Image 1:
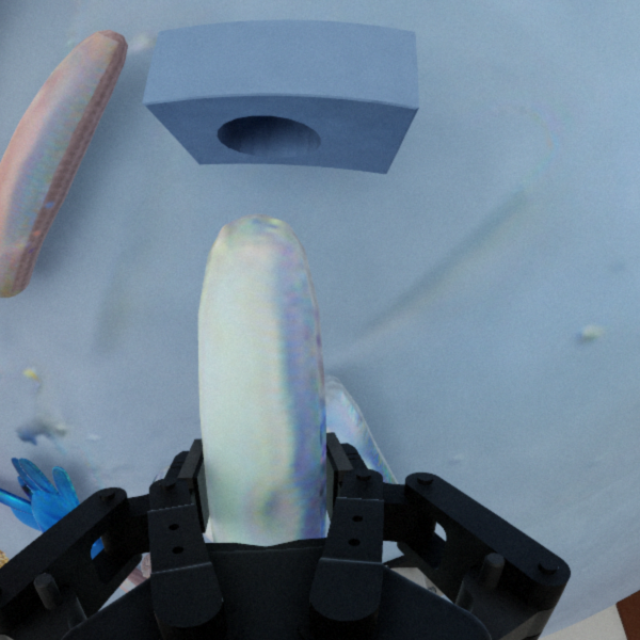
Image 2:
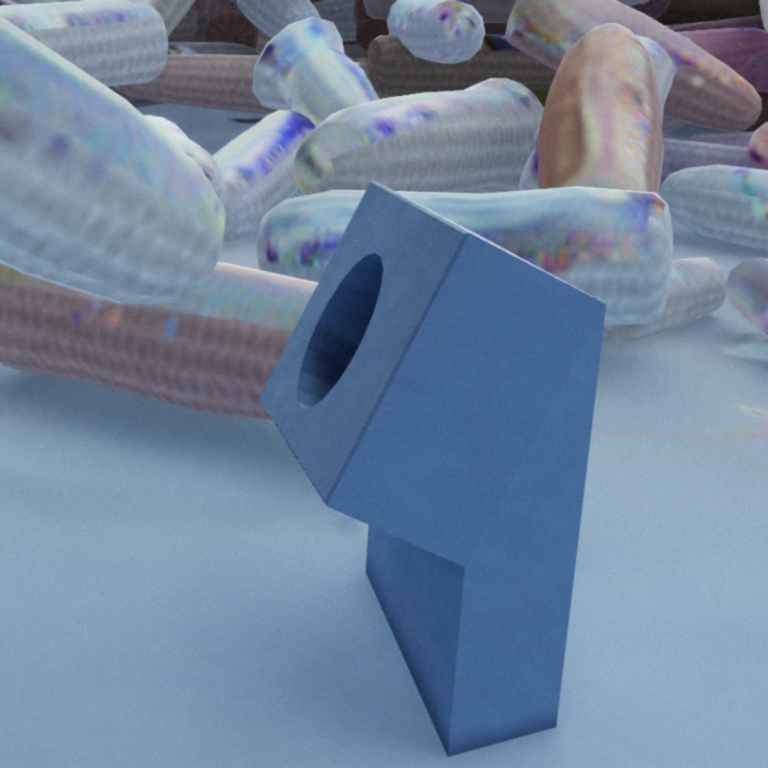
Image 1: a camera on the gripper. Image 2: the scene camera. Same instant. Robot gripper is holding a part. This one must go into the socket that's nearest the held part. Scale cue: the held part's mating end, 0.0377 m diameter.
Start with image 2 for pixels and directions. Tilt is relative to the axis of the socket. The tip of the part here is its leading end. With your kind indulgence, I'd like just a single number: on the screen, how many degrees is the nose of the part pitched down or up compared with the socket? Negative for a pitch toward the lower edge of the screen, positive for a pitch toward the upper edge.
-4°
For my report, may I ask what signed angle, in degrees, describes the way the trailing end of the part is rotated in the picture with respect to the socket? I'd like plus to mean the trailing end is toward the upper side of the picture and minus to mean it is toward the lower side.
+4°
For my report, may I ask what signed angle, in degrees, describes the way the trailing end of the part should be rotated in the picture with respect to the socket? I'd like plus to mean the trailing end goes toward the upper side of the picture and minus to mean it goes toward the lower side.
-4°
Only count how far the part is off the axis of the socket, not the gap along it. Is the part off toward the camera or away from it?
away
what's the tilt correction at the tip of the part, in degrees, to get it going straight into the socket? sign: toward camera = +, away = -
+9°
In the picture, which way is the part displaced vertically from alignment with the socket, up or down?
Up
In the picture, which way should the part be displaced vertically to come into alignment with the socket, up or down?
Down
